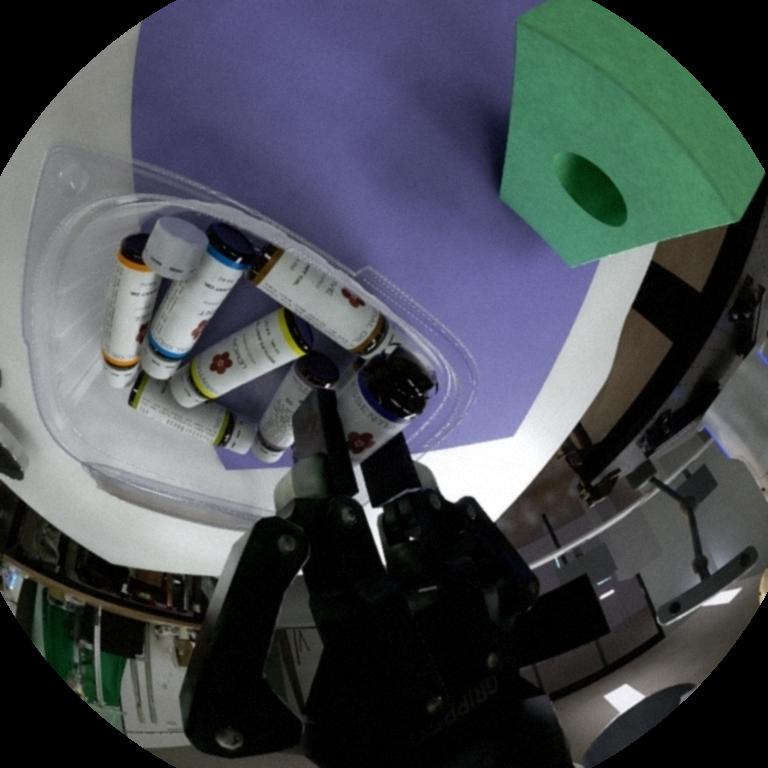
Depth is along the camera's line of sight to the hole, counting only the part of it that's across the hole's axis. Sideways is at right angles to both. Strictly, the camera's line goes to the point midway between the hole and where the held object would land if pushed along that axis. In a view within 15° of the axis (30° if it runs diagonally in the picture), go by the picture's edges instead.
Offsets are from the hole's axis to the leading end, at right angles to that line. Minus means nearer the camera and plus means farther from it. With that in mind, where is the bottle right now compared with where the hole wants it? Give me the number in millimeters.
+5.8 mm

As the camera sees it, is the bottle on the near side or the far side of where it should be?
the far side

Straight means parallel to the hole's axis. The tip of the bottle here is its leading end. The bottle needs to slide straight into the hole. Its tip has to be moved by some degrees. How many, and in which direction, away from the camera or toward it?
11 degrees, away from the camera.

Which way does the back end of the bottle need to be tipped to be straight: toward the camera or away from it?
The back end needs to be tipped toward the camera.

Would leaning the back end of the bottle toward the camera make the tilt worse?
No
